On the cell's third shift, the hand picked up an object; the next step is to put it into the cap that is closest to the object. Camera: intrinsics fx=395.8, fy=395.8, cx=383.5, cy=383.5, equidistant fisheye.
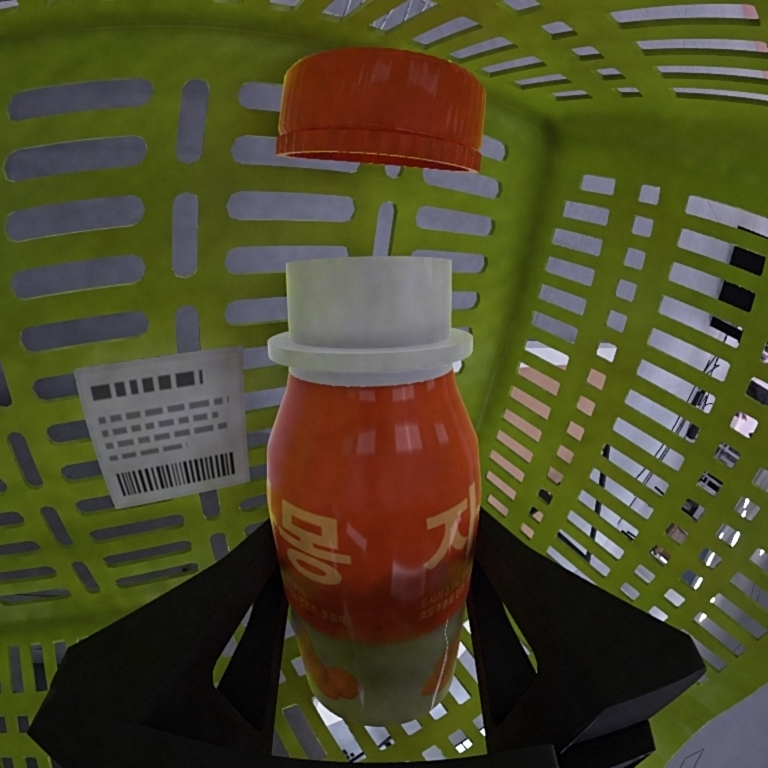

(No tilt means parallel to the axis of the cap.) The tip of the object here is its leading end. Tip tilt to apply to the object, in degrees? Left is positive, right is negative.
-6°

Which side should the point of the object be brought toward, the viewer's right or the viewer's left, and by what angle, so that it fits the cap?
The viewer's right, 6°

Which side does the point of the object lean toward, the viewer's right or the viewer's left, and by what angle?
The viewer's left, 6°

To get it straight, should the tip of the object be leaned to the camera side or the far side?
Lean it 14° to the camera side.

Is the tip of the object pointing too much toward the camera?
No
